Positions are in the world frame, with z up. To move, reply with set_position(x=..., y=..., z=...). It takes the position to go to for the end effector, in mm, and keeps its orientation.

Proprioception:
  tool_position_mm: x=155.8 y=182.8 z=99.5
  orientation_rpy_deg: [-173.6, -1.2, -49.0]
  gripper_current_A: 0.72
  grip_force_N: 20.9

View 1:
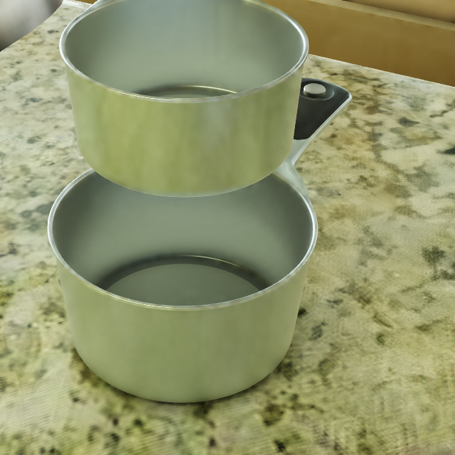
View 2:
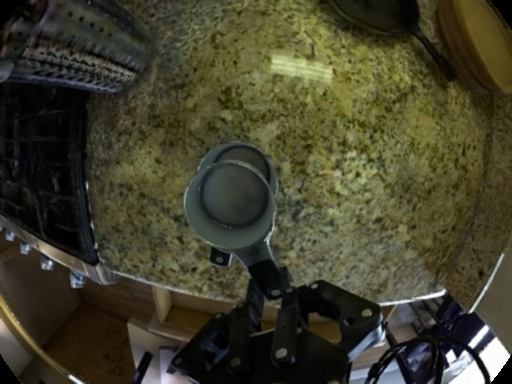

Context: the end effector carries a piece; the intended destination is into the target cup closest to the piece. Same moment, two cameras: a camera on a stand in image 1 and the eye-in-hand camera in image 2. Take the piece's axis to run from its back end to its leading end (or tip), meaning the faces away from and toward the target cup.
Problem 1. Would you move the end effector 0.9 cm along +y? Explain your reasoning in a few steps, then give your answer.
Now at x=155.8 y=182.8 z=99.5
Move by x=0.0 y=9.0 z=0.0
x: 155.8 + 0.0 = 155.8
y: 182.8 + 9.0 = 191.8
z: 99.5 + 0.0 = 99.5
Answer: set_position(x=155.8, y=191.8, z=99.5)
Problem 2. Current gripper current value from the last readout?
0.72 A
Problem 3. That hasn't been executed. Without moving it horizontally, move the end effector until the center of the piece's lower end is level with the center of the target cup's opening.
set_position(x=155.8, y=182.8, z=72.9)
